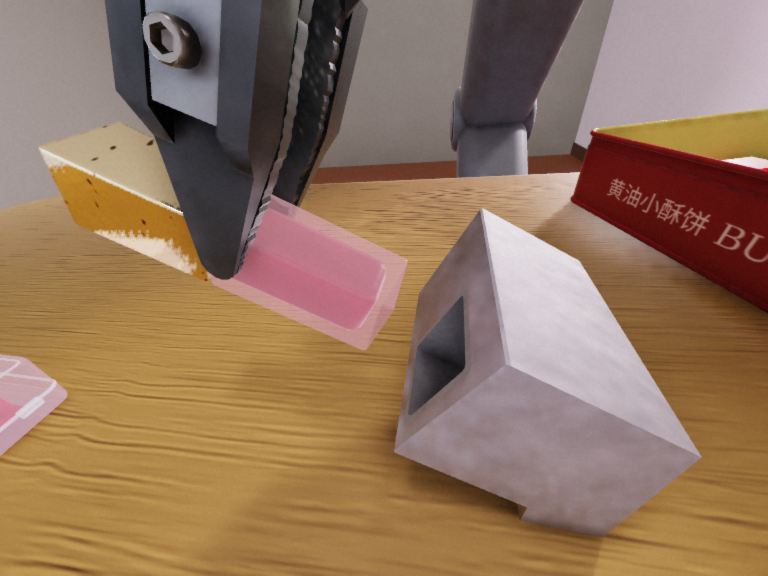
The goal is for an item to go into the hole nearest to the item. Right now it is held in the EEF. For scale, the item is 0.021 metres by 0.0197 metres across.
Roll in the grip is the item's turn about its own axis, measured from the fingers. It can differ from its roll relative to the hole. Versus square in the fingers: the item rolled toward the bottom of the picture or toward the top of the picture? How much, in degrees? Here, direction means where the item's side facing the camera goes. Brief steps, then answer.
Across its leading end, its midline runs from (378, 334) to (395, 283)
Square in the fingers, that would run from (381, 329) to (392, 288)
So it's rolled about 13° toward the bottom of the picture
Answer: down, 13°

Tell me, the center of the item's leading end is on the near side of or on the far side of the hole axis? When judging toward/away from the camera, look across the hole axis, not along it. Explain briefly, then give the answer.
Leading end at (387, 306), hole at (435, 355)
Gap along the axis ≈ 15.7 mm
Pushed straight in, it lands at (437, 330)
Its miss has a component of 9.1 px to the far side
Scale that way ≈ 1.32 px/mm
Offset = 9.1 / 1.32 = 6.9 mm
Answer: far side

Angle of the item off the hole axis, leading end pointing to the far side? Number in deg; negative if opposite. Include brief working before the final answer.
If it were straight, the item would be seen about 81° from end-on
It's seen about 82° from end-on
Its back end leans 82 - 81 = 1° to the far side, so its leading end points to the near side
Answer: -1

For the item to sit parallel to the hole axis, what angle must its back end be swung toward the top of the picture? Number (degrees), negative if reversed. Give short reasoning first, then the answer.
Leading end at (387, 306)
50 mm back along its center line: (214, 226)
If it were straight, that would be at (213, 223)
The difference has a component of 2.7 px toward the bottom of the picture
At about 3.88 px/mm, that's 2.7 / 3.88 = 0.7 mm
Its back end leans asin(0.7 / 50) = 1° that way, so its leading end points toward the top of the picture
Answer: +1

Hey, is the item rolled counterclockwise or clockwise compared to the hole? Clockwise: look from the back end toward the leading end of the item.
clockwise

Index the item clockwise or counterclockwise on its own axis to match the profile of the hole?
counterclockwise
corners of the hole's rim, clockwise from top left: (463, 293), (465, 368), (407, 418), (417, 346)
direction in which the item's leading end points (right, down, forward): [0.90, 0.42, 0.10]
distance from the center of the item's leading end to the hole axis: 9.3 mm
